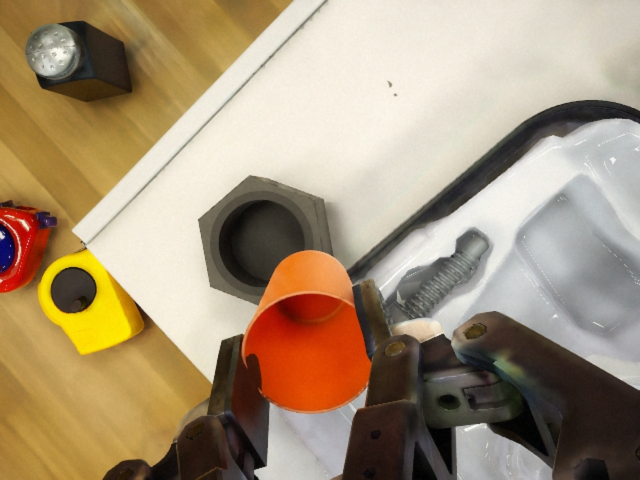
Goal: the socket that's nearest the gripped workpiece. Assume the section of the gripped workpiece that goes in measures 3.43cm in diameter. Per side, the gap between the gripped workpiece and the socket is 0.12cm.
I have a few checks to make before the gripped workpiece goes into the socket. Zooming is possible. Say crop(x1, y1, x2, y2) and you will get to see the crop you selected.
crop(180, 100, 490, 410)
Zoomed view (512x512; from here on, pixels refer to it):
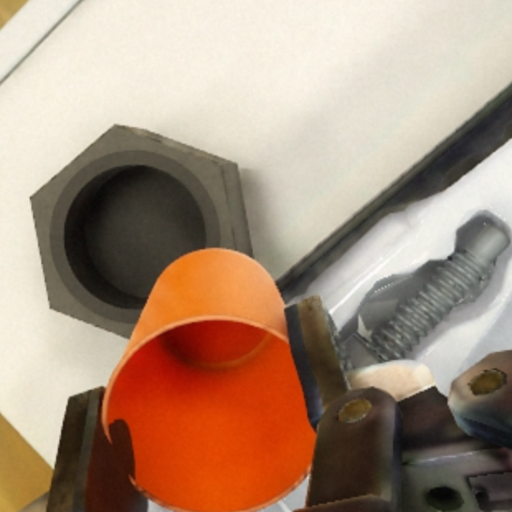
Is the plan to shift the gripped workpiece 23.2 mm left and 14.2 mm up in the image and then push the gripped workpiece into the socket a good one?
Not yet. Swing the gripped workpiece's tail end 6° left and 14° up in the image, pivoting on its leading end. Then make that move, and push it straight in.
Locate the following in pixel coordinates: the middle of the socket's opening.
(134, 237)
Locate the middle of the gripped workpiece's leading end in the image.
(214, 308)
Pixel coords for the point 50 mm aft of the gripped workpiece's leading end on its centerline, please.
(214, 417)
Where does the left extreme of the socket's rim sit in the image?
(63, 236)
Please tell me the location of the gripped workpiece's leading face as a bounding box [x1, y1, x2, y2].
[149, 246, 280, 368]
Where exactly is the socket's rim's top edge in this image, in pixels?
(133, 164)
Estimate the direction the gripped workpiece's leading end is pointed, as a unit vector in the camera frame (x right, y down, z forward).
[-0.01, -0.32, 0.95]
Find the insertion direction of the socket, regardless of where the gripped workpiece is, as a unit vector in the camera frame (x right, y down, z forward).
[0.10, -0.07, 0.99]
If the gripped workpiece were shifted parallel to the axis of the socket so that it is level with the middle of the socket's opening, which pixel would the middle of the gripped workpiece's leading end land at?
(226, 294)
